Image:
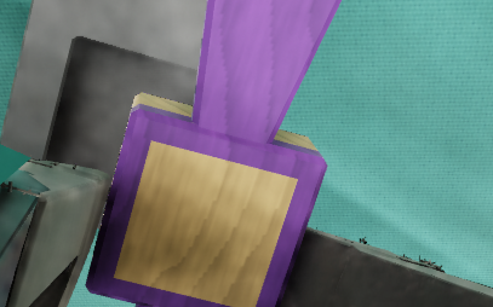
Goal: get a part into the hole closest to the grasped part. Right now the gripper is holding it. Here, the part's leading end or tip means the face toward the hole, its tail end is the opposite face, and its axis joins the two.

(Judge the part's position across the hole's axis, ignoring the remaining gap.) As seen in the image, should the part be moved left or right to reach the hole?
Left

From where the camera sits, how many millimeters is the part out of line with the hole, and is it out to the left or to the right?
14.1 mm, to the right

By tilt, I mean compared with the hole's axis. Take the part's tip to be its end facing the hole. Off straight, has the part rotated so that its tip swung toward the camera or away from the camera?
Away from the camera

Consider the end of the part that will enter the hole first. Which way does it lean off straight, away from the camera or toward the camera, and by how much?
Away from the camera, 3°
